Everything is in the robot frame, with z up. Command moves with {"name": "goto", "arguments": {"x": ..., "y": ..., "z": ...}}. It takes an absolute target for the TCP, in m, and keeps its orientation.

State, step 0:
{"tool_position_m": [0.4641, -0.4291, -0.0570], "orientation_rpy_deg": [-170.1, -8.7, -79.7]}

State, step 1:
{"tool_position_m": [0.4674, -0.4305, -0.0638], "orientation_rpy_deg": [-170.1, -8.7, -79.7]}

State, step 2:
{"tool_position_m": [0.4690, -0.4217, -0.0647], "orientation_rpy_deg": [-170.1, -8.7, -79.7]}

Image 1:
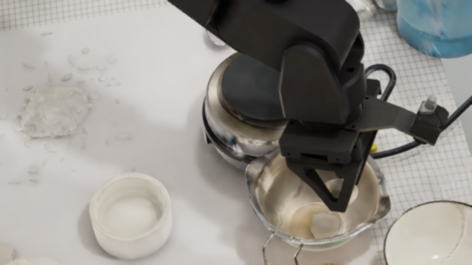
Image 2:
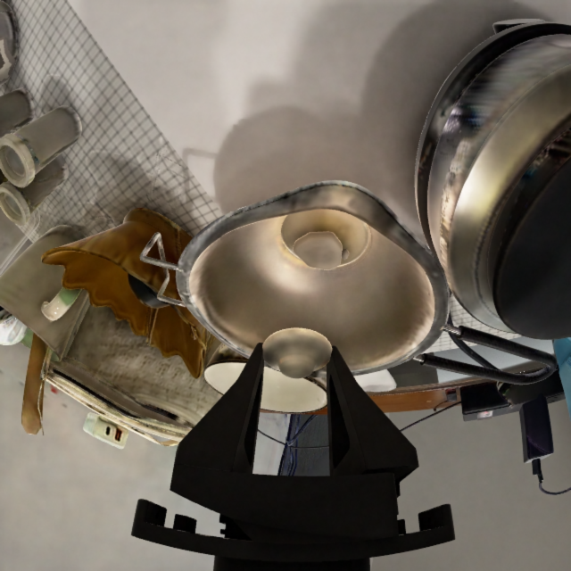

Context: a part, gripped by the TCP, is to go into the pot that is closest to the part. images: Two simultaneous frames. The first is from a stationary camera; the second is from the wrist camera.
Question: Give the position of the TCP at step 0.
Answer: [0.4641, -0.4291, -0.0570]
